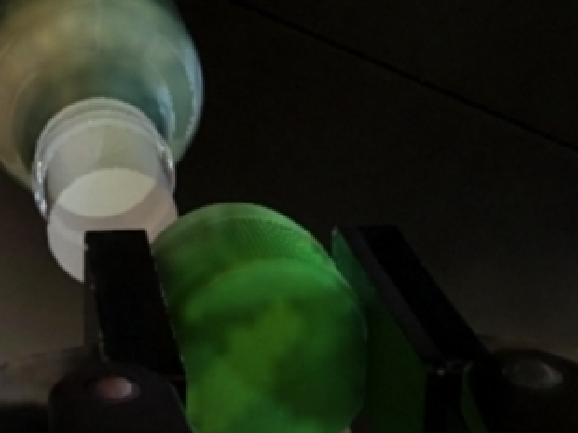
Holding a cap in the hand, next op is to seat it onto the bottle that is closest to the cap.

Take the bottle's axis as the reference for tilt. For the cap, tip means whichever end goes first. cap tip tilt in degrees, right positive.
-3
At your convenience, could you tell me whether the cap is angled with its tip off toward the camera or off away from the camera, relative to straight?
Away
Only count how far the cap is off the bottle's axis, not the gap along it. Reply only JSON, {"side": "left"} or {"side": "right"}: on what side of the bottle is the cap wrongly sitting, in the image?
{"side": "right"}
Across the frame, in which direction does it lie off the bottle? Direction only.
right
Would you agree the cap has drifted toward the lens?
Yes
